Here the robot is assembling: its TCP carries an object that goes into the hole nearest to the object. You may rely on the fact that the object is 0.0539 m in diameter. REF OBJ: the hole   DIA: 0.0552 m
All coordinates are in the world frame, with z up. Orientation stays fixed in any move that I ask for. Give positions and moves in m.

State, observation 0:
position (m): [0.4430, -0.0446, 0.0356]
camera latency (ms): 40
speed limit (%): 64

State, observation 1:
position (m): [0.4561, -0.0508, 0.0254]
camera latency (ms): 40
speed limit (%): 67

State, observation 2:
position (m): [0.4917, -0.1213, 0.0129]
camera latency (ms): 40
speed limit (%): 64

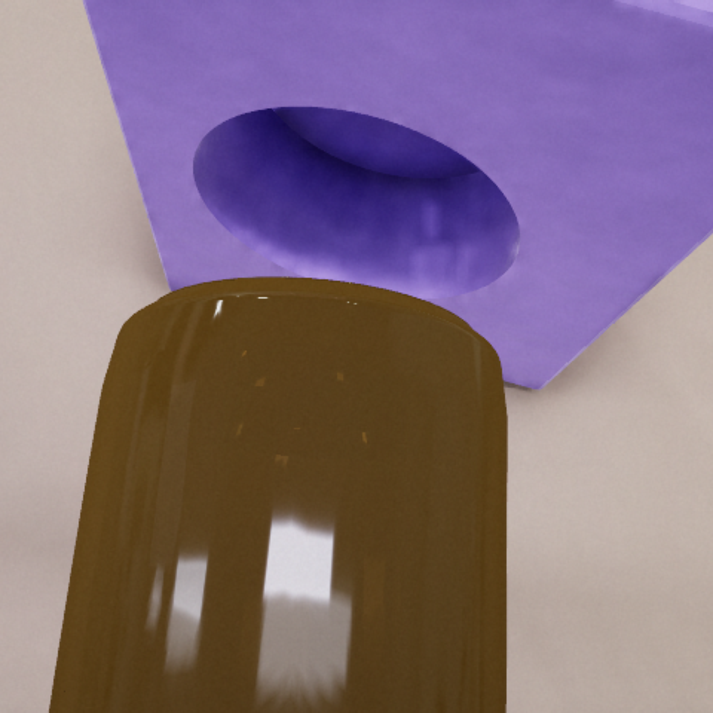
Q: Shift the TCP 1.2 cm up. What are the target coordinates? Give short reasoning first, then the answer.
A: Now at [0.4917, -0.1213, 0.0129]
Move by [0.0000, 0.0000, 0.0120]
x: 0.4917 + 0.0000 = 0.4917
y: -0.1213 + 0.0000 = -0.1213
z: 0.0129 + 0.0120 = 0.0249
=> [0.4917, -0.1213, 0.0249]
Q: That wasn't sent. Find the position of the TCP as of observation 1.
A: [0.4561, -0.0508, 0.0254]
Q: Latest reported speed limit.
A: 64%
